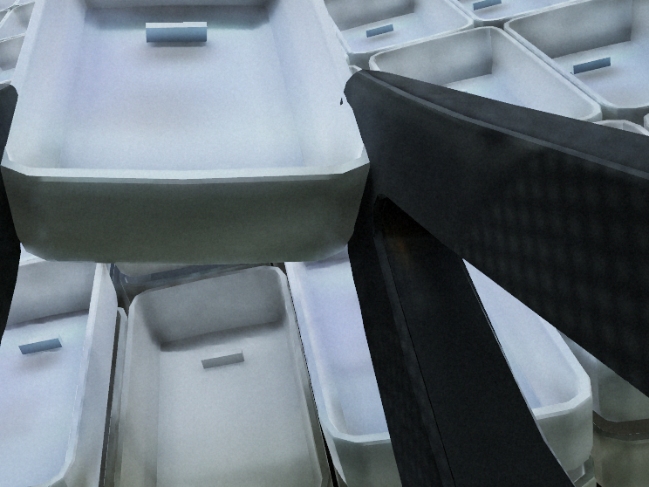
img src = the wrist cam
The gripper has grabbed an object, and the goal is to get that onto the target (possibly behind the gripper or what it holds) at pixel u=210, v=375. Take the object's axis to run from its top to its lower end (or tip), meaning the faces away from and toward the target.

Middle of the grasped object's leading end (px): (178, 114)
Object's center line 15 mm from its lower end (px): (178, 29)
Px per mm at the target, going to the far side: 3.9
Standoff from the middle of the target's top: 67.4 mm
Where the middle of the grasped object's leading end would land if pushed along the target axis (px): (276, 424)
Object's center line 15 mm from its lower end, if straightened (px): (149, 22)

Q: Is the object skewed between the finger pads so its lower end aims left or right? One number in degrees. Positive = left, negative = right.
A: 0

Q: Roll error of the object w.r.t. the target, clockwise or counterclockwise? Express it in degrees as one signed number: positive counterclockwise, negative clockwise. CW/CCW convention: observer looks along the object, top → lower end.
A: -1

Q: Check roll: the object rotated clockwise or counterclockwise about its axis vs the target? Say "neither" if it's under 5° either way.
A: neither

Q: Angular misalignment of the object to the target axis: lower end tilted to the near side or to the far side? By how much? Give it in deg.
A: Far side, 16°

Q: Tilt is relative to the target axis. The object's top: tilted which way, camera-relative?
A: Toward the camera.

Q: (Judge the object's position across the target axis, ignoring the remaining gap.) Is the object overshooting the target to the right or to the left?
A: right

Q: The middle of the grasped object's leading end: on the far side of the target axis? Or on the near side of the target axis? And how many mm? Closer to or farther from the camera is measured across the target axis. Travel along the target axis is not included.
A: Near side, 15.5 mm

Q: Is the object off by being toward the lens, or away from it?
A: Toward the lens, 15.5 mm.
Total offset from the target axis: 18.0 mm
